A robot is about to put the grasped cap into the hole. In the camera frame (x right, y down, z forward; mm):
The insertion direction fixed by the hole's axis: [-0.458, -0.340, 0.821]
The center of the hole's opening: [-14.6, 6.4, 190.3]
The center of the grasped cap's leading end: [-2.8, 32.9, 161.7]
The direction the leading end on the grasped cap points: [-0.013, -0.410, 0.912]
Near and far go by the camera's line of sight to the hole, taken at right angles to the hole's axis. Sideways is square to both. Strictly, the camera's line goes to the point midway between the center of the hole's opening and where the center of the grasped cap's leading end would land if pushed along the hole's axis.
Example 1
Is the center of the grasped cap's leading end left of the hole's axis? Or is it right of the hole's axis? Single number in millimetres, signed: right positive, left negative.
-13.1
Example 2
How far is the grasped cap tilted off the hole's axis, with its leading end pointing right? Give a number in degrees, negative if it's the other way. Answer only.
22
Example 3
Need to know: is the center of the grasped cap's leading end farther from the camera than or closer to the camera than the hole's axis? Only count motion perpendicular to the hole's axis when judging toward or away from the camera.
Farther
